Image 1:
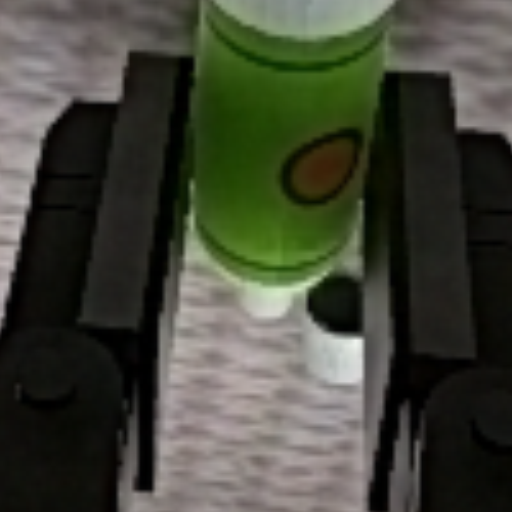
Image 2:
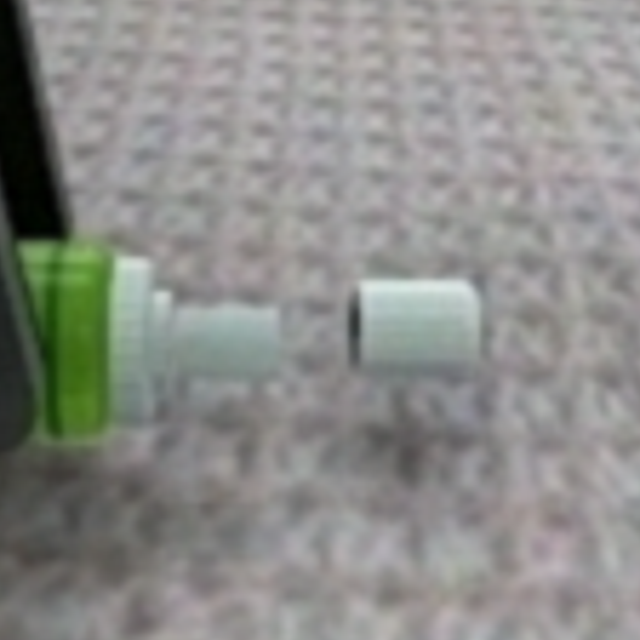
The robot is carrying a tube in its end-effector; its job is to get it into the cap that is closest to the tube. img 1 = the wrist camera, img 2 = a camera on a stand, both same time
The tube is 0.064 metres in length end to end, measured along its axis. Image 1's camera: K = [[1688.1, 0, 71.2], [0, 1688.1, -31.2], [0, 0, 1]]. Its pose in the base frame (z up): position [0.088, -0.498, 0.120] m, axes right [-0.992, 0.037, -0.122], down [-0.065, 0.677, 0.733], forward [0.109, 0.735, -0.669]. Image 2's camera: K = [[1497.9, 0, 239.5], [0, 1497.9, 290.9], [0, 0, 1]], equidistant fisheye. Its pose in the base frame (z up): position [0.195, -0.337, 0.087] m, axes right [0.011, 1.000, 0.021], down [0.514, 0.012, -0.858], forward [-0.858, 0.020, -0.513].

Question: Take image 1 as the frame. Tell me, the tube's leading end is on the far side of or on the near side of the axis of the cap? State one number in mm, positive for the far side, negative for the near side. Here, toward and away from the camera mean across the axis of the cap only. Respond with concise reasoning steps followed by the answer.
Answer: Image 1: leading end at (264, 294), cap at (345, 304)
Image 2: leading end at (278, 345), cap at (355, 329)
Let g be the gap along the axis, d the offset away from image 1's camera, and s the offset to the right in image 1
s ≈ -9.4 mm
In image 1 it looks -0.6 mm out along the axis: 0.53 g + 0.85 d + 0.04 s = -0.6
In image 2 it looks 6.7 mm out along the axis: 1.0 g + 0.06 d + 0.08 s = 6.7
Solving: g = 7.8 mm, d = -5.1 mm
Answer: -5.1
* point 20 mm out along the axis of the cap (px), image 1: (360, 207)
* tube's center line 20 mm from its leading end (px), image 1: (275, 191)
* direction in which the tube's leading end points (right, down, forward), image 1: [0.03, 0.68, 0.73]
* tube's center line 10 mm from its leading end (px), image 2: (163, 343)
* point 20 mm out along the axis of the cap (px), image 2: (143, 326)
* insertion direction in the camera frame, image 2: [1.00, 0.01, 0.02]
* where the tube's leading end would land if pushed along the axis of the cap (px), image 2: (366, 346)
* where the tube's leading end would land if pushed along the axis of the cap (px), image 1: (261, 330)
